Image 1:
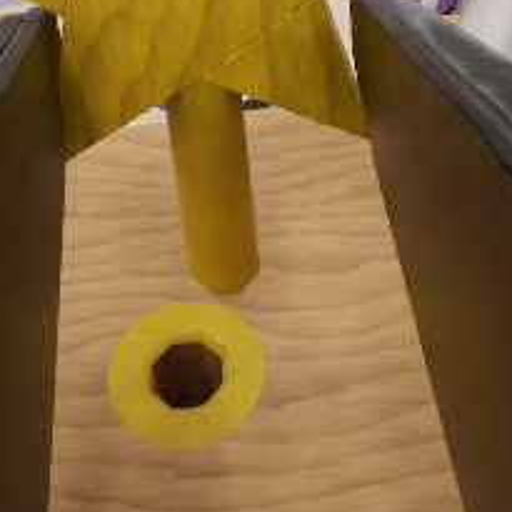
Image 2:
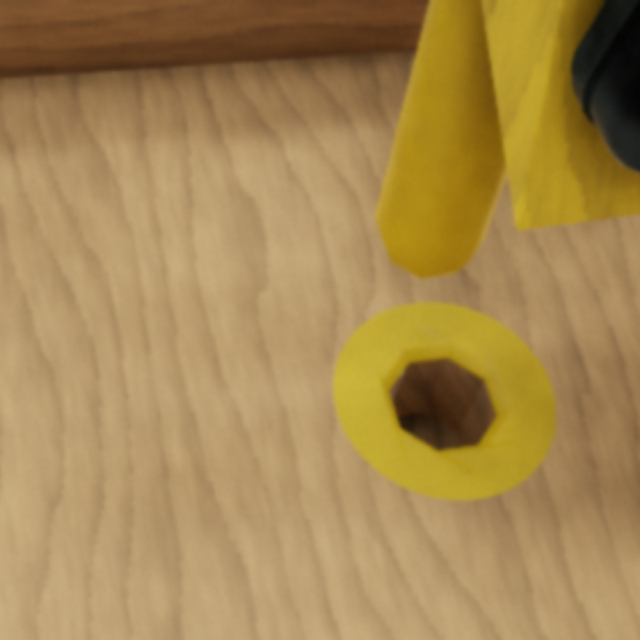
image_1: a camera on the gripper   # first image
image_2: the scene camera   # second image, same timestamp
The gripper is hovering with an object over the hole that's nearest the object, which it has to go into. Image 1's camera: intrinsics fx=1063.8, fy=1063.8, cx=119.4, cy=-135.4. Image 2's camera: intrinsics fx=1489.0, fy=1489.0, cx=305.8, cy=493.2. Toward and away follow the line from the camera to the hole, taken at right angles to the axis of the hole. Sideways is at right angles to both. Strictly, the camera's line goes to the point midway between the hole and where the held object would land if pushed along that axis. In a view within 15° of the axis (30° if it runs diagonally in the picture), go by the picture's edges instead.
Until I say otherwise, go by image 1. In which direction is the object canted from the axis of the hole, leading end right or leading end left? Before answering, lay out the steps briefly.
Leading end at x=226, y=274
30 mm back along its center line: x=205, y=117
If it were straight, that would be at x=191, y=122
The difference has a component of 15.6 px right
At about 7.55 px/mm, that's 15.6 / 7.55 = 2.1 mm
Its top leans asin(2.1 / 30) = 4° that way, so its leading end points left
Final answer: Left
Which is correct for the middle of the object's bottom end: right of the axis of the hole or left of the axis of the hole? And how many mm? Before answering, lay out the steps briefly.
Leading end at x=226, y=274, hole at x=185, y=369
Gap along the axis ≈ 15.2 mm
Pushed straight in, it lands at x=241, y=341
Its miss has a component of 61.0 px right
Scale that way ≈ 6.61 px/mm
Offset = 61.0 / 6.61 = 9.2 mm
Final answer: Right, 9.2 mm
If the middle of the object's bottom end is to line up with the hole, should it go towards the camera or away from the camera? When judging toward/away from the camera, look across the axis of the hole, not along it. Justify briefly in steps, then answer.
Image 1: leading end at x=226, y=274, hole at x=185, y=369
Image 2: leading end at x=423, y=247, hole at x=445, y=397
Let g be the gap along the axis, d the offset away from image 1's camera, and s the offset to the right in image 1
s ≈ 9.2 mm
In image 1 it looks 10.4 mm out along the axis: 0.59 g + 0.81 d - 0.04 s = 10.4
In image 2 it looks 12.2 mm out along the axis: 0.56 g - 0.62 d + 0.55 s = 12.2
Solving: g = 15.2 mm, d = 2.2 mm
Final answer: Towards
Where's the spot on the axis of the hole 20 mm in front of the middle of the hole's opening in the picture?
x=161, y=280
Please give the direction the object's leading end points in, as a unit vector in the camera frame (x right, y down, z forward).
[0.14, 0.88, 0.46]
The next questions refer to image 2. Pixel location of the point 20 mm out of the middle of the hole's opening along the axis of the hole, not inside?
x=499, y=288
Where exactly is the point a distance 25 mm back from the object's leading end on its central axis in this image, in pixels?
x=483, y=52
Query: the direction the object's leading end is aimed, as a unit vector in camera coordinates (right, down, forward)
[-0.13, 0.51, 0.85]
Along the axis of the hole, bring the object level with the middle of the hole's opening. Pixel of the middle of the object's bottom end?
x=390, y=332
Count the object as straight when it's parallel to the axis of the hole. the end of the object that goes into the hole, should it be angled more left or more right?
left
